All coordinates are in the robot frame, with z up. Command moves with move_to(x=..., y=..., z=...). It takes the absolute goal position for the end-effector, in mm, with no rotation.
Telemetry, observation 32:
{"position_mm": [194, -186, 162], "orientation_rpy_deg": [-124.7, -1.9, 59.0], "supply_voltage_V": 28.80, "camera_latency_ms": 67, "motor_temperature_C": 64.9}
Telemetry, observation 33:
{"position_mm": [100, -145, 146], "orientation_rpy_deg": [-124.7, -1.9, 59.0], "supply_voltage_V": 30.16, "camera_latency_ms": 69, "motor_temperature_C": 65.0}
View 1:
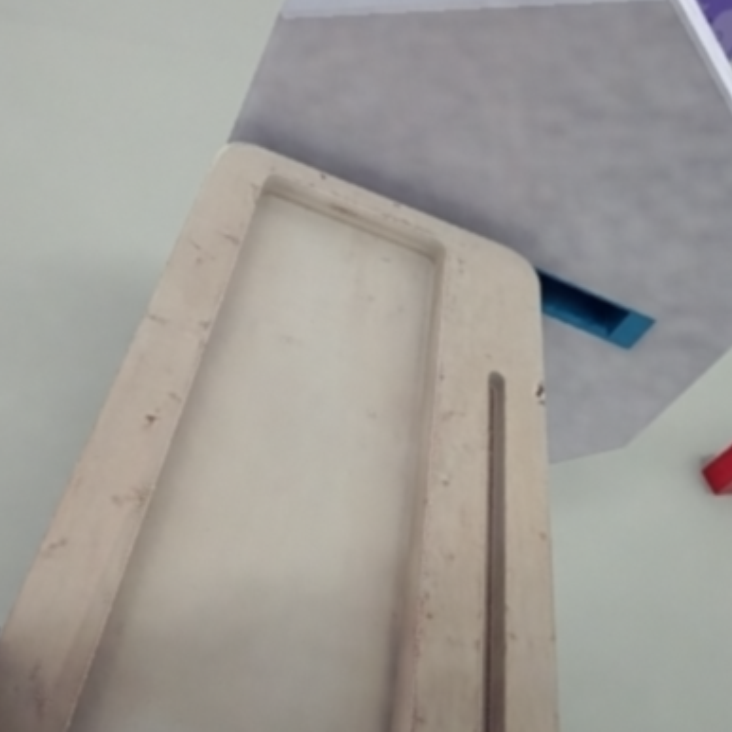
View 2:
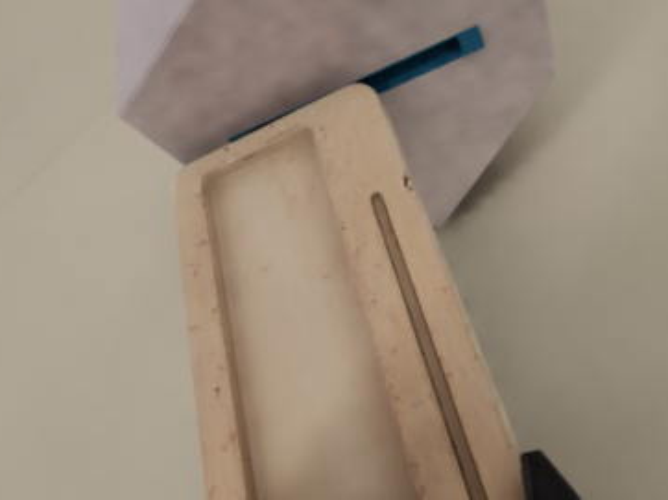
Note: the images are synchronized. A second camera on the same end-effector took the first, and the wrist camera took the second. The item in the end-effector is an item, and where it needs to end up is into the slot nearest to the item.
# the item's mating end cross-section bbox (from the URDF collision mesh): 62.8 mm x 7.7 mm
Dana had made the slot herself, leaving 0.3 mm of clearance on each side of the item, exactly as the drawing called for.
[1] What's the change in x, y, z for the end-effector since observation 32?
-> [-94, 41, -16]
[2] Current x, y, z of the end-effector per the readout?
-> [100, -145, 146]
